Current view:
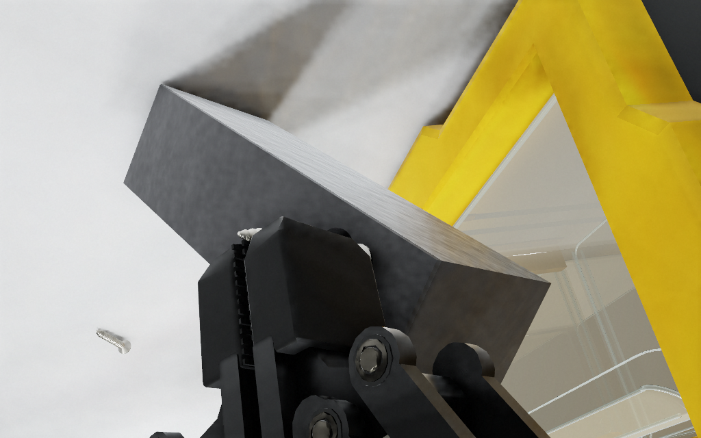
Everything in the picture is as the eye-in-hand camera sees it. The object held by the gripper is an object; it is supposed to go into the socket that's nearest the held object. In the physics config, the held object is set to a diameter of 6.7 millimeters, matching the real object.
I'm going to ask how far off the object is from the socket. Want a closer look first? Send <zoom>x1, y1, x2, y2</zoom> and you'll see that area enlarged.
<zoom>200, 140, 460, 400</zoom>
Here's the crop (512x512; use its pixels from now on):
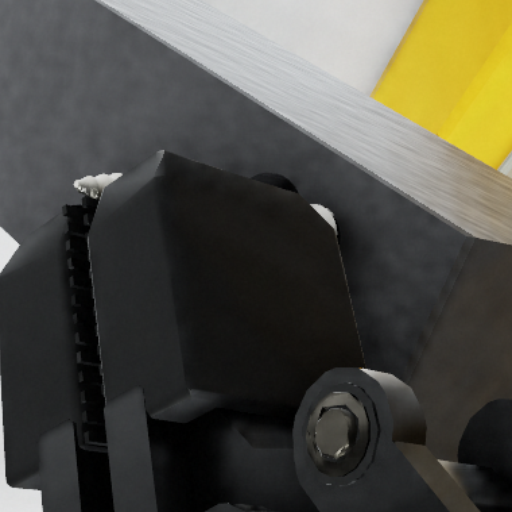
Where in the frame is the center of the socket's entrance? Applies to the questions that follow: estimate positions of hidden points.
[262, 230]
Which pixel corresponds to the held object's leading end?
[311, 243]
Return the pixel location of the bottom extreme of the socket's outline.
[252, 288]
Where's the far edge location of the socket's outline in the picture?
[223, 223]
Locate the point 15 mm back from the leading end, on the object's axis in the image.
[181, 210]
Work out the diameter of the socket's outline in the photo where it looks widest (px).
117
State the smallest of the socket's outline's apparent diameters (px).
81
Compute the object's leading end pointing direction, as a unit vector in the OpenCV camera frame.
[0.67, 0.21, 0.71]
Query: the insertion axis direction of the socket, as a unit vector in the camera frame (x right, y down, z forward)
[0.69, 0.16, 0.71]
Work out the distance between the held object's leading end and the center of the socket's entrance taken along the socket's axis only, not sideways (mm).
0
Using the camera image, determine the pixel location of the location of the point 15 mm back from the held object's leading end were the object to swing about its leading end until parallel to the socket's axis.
[179, 220]
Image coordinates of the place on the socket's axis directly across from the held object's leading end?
[260, 229]
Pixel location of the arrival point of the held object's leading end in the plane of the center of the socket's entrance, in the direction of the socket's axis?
[313, 244]
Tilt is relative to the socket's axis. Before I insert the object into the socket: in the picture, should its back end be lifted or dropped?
Dropped
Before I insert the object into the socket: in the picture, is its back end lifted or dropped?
Lifted
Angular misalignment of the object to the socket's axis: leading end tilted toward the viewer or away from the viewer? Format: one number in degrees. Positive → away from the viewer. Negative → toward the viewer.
0.4
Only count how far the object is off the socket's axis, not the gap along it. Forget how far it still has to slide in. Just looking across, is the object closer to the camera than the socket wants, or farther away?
closer
